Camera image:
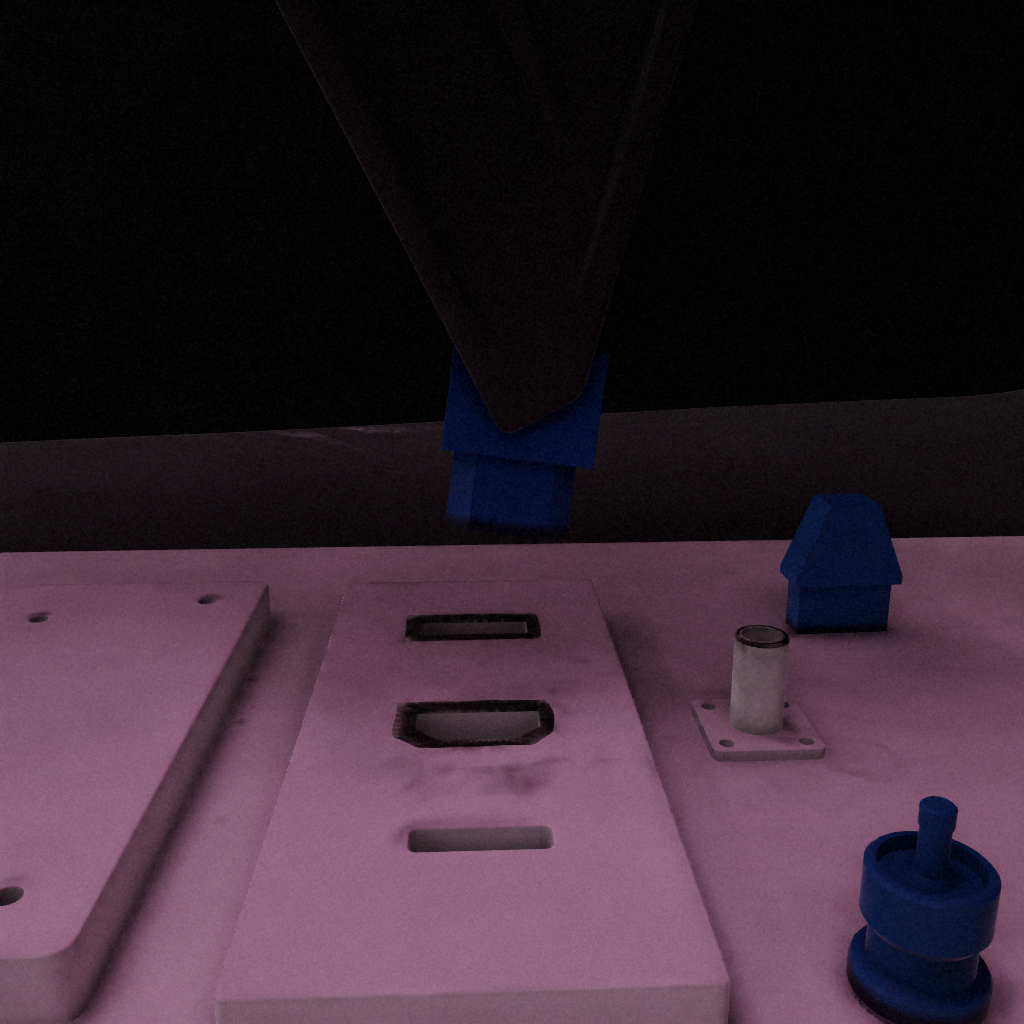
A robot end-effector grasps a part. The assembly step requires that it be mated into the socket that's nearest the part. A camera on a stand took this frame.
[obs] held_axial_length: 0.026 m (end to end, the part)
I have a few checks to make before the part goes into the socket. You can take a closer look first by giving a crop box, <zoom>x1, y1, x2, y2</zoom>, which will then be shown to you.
<zoom>170, 340, 710, 880</zoom>
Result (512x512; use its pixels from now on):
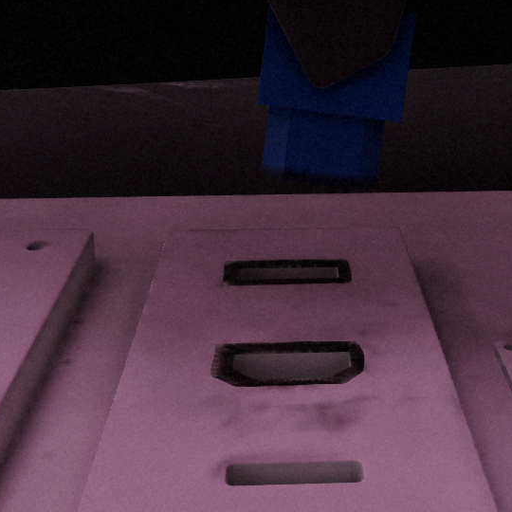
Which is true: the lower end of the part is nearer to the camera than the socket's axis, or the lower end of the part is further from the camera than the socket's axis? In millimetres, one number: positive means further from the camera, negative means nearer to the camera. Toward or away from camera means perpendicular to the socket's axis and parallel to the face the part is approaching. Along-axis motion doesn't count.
+6.2
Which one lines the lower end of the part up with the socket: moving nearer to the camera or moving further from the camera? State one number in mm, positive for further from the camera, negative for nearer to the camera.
-6.2
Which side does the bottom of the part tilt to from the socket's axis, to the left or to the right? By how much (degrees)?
8 degrees left
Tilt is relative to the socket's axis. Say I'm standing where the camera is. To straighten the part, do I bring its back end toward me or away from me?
Toward
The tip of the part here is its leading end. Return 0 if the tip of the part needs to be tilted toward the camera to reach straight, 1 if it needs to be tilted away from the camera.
1
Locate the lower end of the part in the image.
(318, 178)
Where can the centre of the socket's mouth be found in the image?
(291, 363)
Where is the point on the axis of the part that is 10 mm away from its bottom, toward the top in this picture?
(326, 113)
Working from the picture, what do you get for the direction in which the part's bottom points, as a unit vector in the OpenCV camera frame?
[-0.13, 0.98, 0.15]
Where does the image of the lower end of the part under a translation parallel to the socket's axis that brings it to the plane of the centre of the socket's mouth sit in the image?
(319, 344)
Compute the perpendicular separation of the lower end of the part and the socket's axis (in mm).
7.5
